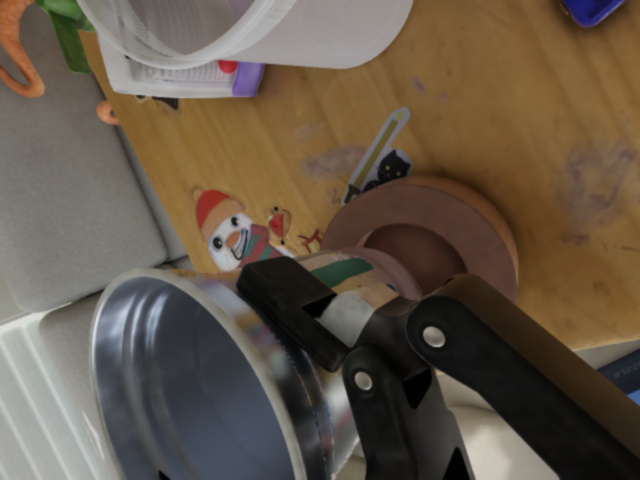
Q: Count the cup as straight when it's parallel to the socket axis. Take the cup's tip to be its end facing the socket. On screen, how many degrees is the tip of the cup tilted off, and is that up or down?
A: 6°, down
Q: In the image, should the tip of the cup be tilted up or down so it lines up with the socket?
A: up
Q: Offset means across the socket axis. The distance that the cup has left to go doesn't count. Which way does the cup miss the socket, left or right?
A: left
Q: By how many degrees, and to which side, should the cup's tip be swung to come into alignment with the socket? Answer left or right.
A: 7 degrees, left
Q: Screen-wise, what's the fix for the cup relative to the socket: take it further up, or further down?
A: Take it further up on the screen.
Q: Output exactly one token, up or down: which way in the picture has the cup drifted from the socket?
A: down
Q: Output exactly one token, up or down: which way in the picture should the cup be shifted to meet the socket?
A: up
